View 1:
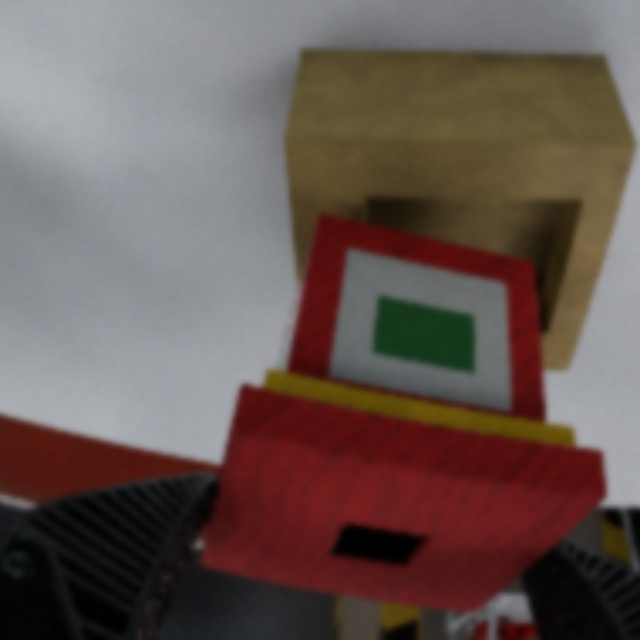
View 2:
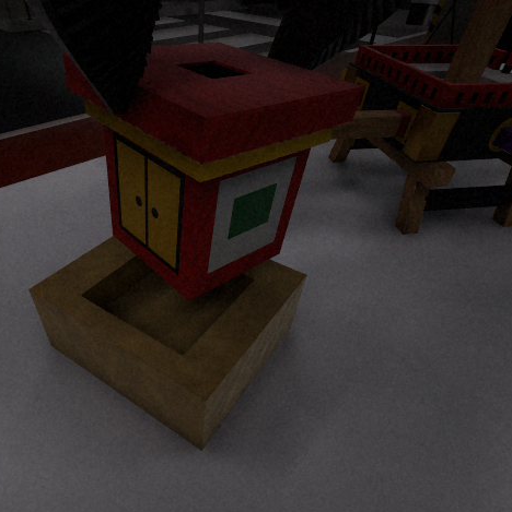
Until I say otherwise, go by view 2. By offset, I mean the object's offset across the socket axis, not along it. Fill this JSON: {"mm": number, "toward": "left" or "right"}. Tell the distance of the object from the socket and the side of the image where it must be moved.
{"mm": 11.7, "toward": "left"}

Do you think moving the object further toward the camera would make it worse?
No

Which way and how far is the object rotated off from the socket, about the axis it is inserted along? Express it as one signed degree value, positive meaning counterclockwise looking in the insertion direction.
-14°

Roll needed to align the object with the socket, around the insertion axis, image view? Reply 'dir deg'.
ccw 14

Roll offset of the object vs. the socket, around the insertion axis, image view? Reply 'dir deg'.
cw 14

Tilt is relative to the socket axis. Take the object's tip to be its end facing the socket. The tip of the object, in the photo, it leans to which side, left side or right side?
left

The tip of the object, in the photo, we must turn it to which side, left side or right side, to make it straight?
right

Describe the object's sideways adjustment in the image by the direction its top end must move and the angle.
Left, 3°
